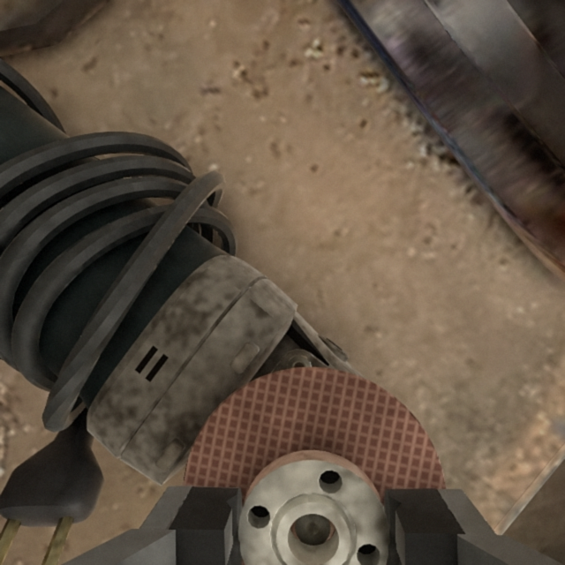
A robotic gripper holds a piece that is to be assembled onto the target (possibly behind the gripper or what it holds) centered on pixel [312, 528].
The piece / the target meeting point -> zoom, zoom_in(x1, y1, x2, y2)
zoom_in(170, 325, 410, 565)
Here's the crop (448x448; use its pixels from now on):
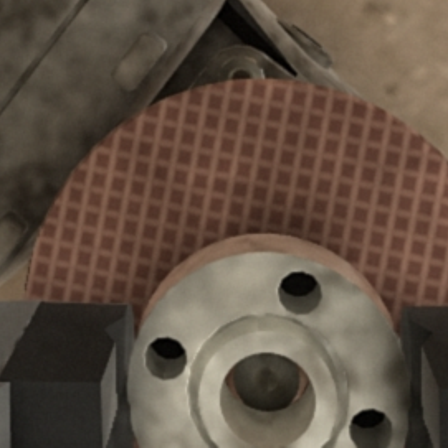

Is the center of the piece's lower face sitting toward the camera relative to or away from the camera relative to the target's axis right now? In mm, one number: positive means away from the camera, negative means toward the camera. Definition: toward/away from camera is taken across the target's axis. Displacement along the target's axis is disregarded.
-2.2

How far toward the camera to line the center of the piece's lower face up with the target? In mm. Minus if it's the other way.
-2.2

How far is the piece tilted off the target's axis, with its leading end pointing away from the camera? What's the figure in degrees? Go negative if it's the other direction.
-0.5

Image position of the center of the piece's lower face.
(266, 366)

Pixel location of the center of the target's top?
(266, 379)

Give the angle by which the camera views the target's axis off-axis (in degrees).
30.3 deg

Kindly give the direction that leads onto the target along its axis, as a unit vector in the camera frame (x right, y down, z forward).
[0.07, 0.02, 1.00]

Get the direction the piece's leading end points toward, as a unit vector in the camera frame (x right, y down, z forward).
[0.06, 0.01, 1.00]

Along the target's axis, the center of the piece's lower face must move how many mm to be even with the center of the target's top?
1.4 mm

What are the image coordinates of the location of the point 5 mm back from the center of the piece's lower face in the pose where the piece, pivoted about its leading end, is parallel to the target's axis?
(267, 394)

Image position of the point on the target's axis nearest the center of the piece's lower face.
(266, 386)

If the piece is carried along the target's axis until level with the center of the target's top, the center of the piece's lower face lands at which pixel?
(266, 359)
